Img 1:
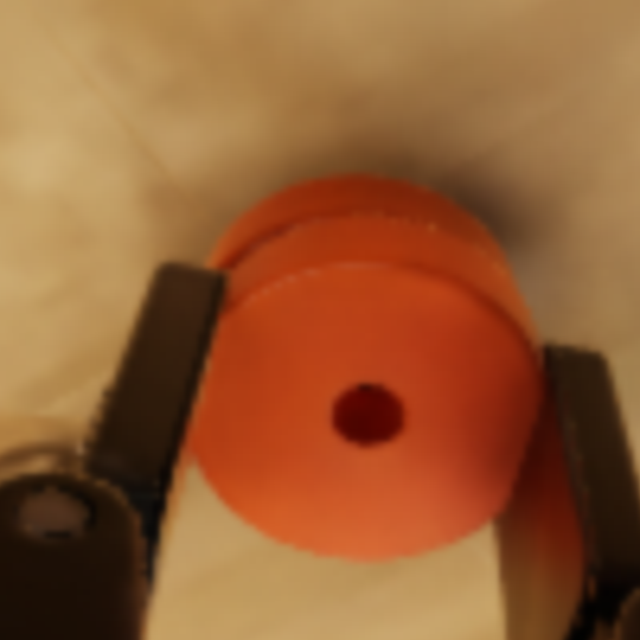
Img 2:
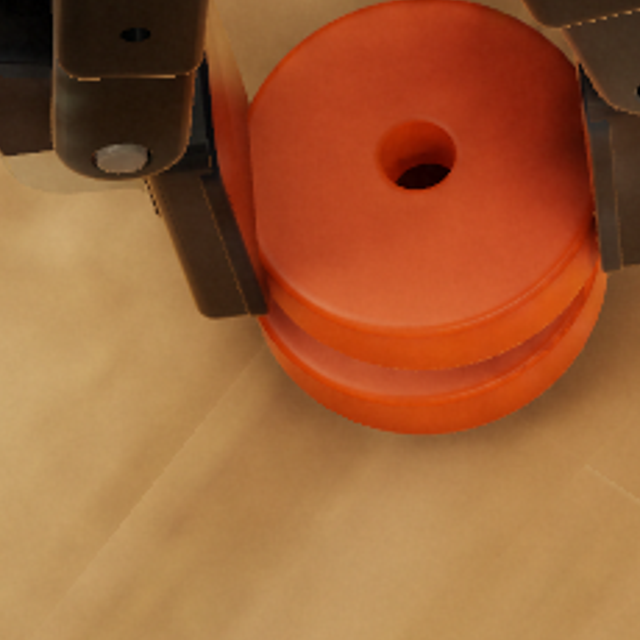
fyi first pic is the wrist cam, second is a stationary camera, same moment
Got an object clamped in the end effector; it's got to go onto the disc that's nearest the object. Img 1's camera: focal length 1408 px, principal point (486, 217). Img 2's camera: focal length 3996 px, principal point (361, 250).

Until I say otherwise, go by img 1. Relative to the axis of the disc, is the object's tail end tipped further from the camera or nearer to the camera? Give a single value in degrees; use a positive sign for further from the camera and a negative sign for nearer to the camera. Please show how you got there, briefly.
Leading end at (370, 365)
10 mm back along its center line: (367, 420)
If it were straight, that would be at (365, 422)
The difference has a component of 1.7 px nearer to the camera
At about 8.25 px/mm, that's 1.7 / 8.25 = 0.2 mm
Its tail end leans asin(0.2 / 10) = 1° that way, so its leading end points further from the camera
Answer: -1

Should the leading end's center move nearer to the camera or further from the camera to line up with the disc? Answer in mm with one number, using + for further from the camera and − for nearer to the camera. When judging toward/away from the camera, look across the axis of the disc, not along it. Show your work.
Img 1: leading end at (370, 365), disc at (355, 364)
Img 2: leading end at (428, 204), disc at (419, 232)
Let g be the gap along the axis, d the offset away from img 1's camera, and s the offset to the right in img 1
s ≈ 1.6 mm
In img 1 it looks 0.0 mm out along the axis: 0.56 g + 0.83 d - 0.01 s = 0.0
In img 2 it looks 2.5 mm out along the axis: 0.39 g - 0.92 d - 0.01 s = 2.5
Solving: g = 2.5 mm, d = -1.7 mm
Answer: 1.7

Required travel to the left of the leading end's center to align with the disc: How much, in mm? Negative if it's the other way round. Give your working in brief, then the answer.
Leading end at (370, 365), disc at (355, 364)
Gap along the axis ≈ 2.5 mm
Pushed straight on, it lands at (371, 352)
Its miss has a component of 15.1 px to the right
Scale that way ≈ 9.38 px/mm
Offset = 15.1 / 9.38 = 1.6 mm
Answer: 1.6

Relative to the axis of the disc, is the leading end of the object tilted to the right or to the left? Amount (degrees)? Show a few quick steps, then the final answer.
Leading end at (370, 365)
10 mm back along its center line: (367, 420)
If it were straight, that would be at (365, 422)
The difference has a component of 1.2 px to the right
At about 10.14 px/mm, that's 1.2 / 10.14 = 0.1 mm
Its tail end leans asin(0.1 / 10) = 1° that way, so its leading end points to the left
Answer: 1 deg left

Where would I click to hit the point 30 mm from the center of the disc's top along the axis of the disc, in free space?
(336, 554)

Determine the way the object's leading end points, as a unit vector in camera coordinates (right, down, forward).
[-0.04, -0.45, 0.89]

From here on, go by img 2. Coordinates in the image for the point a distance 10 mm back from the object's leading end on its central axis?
(418, 161)

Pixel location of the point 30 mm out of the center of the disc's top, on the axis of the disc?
(384, 108)

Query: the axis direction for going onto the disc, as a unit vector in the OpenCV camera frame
[0.12, 0.38, 0.92]

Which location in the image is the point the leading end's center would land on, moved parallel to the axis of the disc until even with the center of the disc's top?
(431, 213)

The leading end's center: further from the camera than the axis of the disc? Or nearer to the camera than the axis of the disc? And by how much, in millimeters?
1.6 mm further

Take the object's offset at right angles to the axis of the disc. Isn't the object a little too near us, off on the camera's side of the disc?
No

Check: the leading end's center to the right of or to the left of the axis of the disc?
Right
